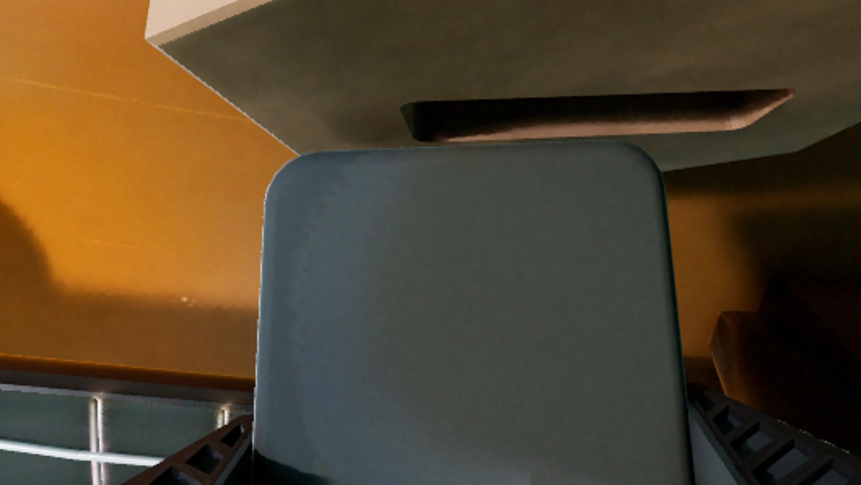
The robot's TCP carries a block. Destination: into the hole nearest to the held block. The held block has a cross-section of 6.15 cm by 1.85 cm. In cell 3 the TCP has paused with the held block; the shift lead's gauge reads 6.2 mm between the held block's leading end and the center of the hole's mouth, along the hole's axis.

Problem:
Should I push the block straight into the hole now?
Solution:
Not yet. Tilt the block's rear end 5° toward the camera, pivoting on its leading end. Shift the block 21.9 mm right and 5.5 mm away from the camera. Then push it straight in.
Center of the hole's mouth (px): [592, 118]
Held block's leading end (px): [469, 152]
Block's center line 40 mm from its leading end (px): [476, 408]
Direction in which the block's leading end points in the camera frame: [-0.05, -0.98, 0.20]
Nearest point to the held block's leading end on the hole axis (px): [596, 151]
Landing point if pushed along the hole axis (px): [467, 117]
